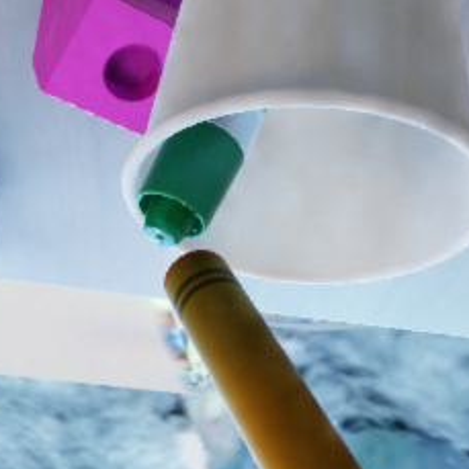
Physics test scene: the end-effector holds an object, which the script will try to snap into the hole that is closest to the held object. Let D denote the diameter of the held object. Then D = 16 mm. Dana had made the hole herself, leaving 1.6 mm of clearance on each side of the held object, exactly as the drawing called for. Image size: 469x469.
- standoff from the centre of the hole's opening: 101.8 mm
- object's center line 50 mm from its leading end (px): [276, 413]
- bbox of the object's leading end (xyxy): [163, 248, 227, 305]
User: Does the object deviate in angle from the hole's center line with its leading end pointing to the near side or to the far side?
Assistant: far side
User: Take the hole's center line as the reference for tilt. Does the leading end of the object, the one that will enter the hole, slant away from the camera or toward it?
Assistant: away
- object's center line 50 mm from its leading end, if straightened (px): [259, 428]
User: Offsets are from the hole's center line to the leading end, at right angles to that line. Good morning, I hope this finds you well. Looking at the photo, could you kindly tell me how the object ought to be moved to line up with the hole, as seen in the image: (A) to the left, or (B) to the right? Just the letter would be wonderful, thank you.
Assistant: B
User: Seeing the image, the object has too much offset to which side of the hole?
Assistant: The left
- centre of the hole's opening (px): [134, 73]
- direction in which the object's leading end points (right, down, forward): [-0.37, -0.54, 0.76]
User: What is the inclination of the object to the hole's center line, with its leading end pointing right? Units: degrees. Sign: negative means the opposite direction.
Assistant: -5
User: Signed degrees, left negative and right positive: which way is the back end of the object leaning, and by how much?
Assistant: +5°
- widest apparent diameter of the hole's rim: 62 px
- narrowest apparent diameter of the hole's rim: 57 px
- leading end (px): [195, 277]
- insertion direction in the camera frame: [-0.30, -0.60, 0.74]
